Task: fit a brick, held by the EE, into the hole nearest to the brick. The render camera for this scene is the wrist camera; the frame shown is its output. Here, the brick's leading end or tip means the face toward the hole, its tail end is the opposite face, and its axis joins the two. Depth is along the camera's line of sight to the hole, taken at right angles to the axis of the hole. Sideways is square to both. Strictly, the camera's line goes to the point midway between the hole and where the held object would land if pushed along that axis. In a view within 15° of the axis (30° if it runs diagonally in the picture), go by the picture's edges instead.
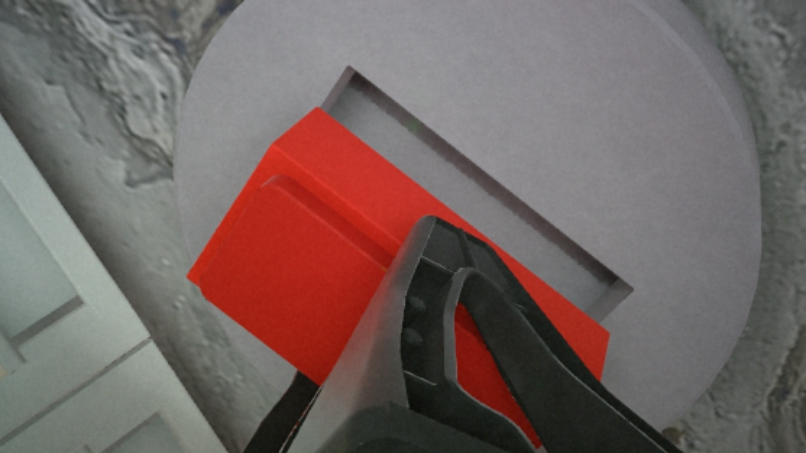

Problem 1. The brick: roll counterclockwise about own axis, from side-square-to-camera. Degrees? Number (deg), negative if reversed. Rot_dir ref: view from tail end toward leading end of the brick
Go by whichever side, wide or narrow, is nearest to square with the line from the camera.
-8
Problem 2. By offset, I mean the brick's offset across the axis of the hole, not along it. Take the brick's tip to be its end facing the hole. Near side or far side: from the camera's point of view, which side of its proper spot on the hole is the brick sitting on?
Near side
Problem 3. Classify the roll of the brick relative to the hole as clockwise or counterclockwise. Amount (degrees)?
0°
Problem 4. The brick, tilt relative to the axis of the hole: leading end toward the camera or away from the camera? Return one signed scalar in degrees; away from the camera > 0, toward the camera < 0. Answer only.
1
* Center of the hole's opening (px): (438, 241)
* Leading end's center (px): (413, 279)
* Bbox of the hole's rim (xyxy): [259, 64, 635, 399]
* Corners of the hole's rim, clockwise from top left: (348, 64), (635, 289), (518, 399), (259, 197)
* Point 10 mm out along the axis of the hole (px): (423, 263)
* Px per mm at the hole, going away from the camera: 4.4
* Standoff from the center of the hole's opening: 19 mm
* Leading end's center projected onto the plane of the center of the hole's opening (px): (441, 235)
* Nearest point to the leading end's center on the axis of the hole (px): (410, 285)
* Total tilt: 1°
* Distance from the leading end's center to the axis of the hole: 2 mm
